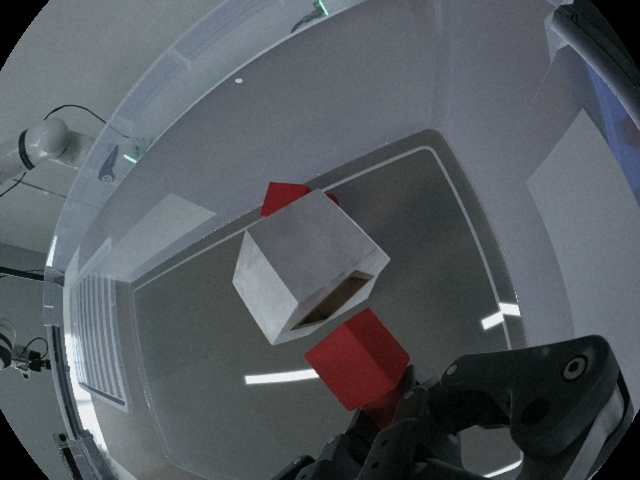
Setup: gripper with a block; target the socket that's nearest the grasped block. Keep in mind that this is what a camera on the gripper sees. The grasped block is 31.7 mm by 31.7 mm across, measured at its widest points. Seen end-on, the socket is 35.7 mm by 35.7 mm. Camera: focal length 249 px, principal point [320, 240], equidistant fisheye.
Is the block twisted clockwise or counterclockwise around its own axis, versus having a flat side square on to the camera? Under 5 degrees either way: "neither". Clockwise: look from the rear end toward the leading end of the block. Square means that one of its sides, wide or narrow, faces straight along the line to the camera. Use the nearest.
counterclockwise
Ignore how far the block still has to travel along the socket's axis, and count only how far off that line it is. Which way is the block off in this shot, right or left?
It's off to the left.
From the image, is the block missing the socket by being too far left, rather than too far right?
Yes
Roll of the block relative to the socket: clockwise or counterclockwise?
counterclockwise
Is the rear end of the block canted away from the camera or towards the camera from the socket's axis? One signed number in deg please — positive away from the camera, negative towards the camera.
3
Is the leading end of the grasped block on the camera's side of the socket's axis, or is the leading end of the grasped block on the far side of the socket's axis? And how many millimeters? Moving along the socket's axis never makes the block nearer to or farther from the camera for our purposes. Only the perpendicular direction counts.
Can't tell exactly from this view: somewhere between 4.0 mm to the camera's side and 7.0 mm to the far side. A closer look or another angle would help.
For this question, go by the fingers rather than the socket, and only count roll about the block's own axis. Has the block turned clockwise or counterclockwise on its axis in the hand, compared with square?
counterclockwise
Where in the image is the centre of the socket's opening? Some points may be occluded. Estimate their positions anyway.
[336, 301]
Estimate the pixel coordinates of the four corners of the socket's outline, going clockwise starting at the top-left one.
[297, 325], [351, 276], [369, 279], [326, 319]
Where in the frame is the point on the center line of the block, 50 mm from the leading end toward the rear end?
[396, 401]
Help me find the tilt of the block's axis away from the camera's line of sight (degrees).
87 degrees
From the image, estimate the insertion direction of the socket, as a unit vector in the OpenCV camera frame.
[-0.60, -0.68, 0.42]
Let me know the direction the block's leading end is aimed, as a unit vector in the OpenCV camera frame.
[-0.60, -0.71, 0.37]
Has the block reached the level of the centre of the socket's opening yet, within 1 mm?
no
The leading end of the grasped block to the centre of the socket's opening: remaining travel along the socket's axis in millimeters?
12.1 mm
